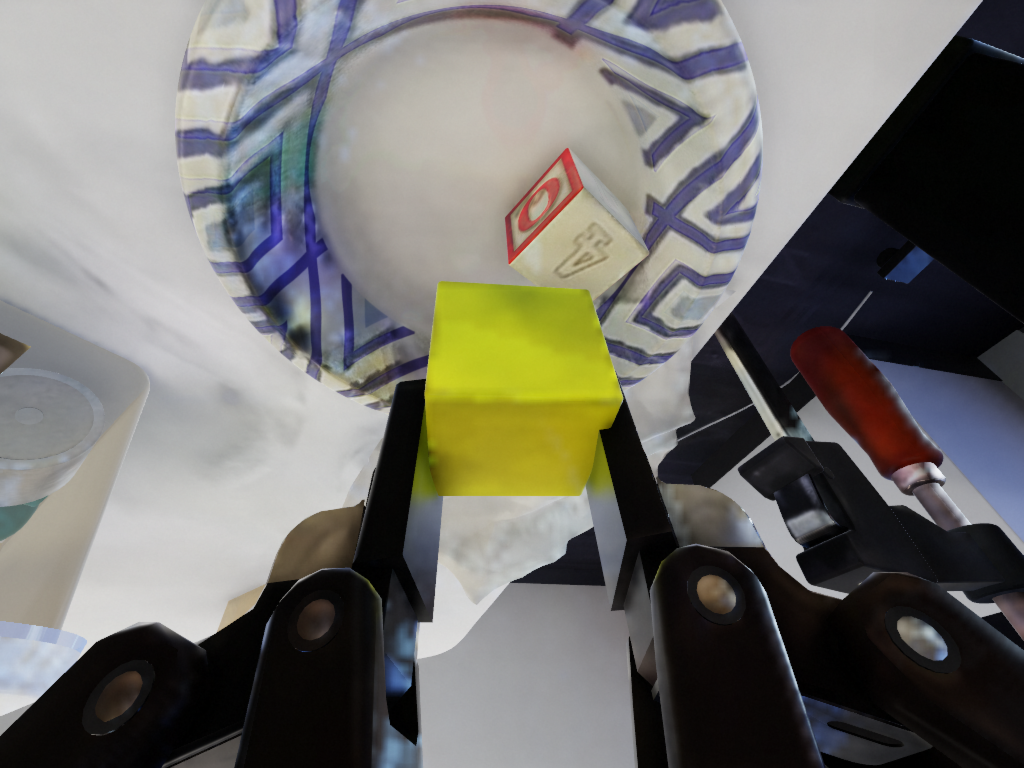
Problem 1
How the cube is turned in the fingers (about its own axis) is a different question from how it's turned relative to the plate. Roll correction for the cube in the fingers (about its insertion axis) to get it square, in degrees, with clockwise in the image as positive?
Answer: -8.4°
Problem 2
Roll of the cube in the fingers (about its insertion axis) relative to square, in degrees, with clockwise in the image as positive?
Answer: 8.4°
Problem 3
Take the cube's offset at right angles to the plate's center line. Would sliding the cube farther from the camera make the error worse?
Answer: No
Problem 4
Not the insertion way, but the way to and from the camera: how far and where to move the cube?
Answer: 6.5 mm farther from the camera
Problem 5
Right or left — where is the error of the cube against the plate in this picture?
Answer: Right
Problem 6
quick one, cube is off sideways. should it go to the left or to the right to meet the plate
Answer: to the left
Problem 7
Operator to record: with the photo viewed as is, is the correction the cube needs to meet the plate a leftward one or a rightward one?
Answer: Leftward
